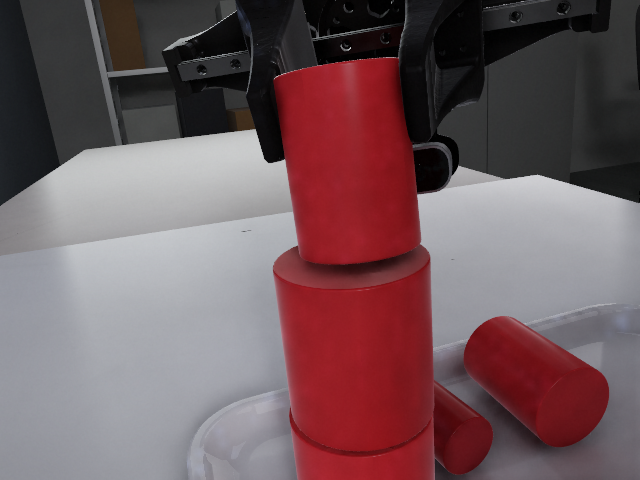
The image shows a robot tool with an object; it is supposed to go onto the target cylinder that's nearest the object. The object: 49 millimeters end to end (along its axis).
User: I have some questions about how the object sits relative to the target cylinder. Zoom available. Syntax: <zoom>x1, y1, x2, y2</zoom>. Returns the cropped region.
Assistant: <zoom>190, 80, 520, 410</zoom>
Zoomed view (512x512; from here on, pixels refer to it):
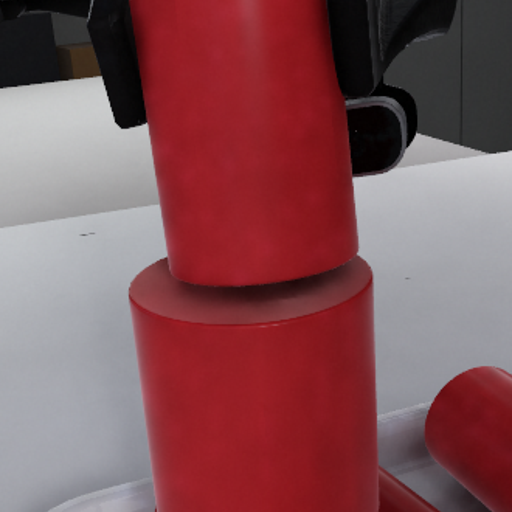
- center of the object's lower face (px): (263, 259)
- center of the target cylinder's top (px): (249, 275)
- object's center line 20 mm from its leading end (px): (250, 151)
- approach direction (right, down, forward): [0.09, 0.95, 0.31]
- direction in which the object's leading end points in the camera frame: [0.14, 0.97, 0.22]
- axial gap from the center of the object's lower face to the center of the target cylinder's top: 2.5 mm
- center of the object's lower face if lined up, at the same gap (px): (248, 262)
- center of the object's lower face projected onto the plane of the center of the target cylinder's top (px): (264, 271)
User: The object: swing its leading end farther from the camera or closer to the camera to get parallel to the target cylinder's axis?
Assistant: farther
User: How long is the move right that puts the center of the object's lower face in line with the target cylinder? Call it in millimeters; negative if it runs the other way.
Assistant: -2.9
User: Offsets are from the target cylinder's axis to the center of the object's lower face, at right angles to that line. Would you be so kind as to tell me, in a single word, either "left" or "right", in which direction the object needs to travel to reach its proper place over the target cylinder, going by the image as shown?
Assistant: left
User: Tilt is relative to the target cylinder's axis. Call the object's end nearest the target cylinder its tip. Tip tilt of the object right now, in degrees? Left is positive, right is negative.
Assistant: -3°
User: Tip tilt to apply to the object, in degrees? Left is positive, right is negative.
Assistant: +3°
